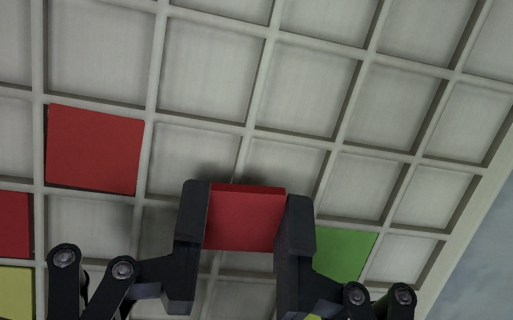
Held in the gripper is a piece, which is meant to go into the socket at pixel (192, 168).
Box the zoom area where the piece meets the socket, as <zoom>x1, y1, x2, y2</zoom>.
<zoom>80, 0, 390, 310</zoom>
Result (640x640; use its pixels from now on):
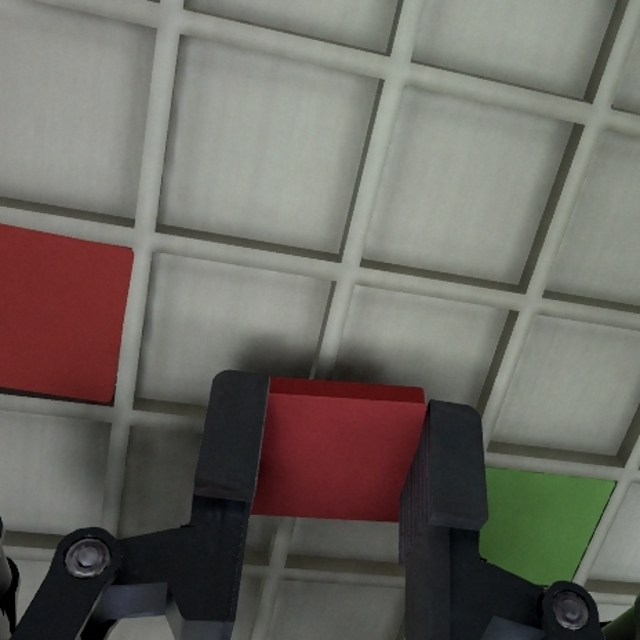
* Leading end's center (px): x=329, y=444
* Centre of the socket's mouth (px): x=232, y=346
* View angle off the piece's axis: 45.3°
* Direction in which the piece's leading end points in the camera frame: [-0.03, -0.60, 0.80]
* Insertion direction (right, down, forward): [-0.14, -0.46, 0.88]
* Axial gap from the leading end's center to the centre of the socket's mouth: 7.0 mm
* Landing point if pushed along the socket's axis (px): x=325, y=419
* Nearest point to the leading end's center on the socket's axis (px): x=231, y=370
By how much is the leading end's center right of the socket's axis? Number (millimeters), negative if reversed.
13.3
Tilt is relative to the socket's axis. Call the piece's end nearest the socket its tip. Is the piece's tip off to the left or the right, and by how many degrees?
The right, 6.5°
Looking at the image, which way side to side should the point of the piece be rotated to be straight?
Left
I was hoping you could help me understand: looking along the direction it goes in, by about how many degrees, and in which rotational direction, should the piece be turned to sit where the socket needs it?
7.6° clockwise
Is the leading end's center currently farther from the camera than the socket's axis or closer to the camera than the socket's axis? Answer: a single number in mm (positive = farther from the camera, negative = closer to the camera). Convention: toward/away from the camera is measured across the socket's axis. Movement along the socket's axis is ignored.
14.7
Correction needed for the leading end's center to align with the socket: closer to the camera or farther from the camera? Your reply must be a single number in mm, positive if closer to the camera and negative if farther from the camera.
14.7
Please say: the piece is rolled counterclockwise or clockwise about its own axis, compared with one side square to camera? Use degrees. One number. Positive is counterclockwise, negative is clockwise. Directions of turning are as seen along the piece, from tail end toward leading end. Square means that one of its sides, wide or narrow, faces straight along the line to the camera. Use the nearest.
-4.5
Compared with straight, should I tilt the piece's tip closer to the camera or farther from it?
Farther from the camera.
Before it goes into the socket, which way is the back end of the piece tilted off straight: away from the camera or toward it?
The back end is tilted 9.4° away from the camera.
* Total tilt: 11.4°
